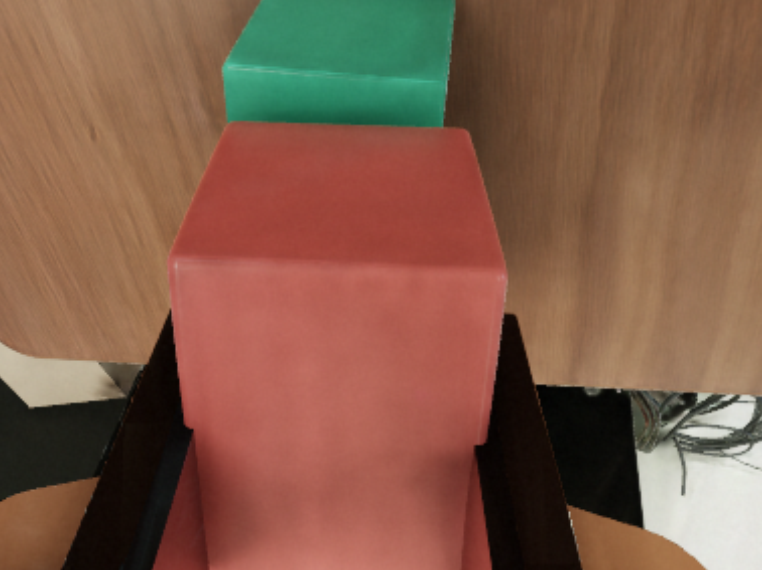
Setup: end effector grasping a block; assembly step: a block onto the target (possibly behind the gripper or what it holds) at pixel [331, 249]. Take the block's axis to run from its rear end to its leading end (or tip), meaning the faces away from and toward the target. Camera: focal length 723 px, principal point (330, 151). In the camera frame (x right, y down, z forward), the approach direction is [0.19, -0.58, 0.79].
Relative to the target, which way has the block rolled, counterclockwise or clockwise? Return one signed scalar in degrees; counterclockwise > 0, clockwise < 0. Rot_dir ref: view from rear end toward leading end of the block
0.8
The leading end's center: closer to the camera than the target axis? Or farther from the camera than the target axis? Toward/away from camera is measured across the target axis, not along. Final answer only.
farther
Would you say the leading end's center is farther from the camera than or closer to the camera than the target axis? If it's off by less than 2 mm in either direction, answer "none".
farther
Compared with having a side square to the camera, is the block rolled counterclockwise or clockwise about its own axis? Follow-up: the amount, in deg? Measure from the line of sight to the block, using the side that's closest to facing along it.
counterclockwise, 2.8°
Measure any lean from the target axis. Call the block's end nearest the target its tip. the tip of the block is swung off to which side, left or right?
left
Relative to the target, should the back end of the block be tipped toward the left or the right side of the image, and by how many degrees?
Toward the left side, 5.1 degrees
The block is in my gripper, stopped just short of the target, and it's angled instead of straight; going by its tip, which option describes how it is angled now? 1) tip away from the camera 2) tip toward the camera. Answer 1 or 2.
1
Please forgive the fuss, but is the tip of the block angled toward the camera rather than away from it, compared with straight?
No
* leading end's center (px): (344, 320)
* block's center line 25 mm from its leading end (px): (332, 473)
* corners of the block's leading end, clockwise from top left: (226, 117), (470, 125), (435, 478), (249, 467)
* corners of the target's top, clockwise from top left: (216, 62), (450, 83), (417, 389), (250, 362)
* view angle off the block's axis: 39.4°
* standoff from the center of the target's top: 10 mm
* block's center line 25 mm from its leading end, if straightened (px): (304, 495)
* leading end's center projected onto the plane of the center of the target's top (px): (355, 270)
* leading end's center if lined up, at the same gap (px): (318, 299)
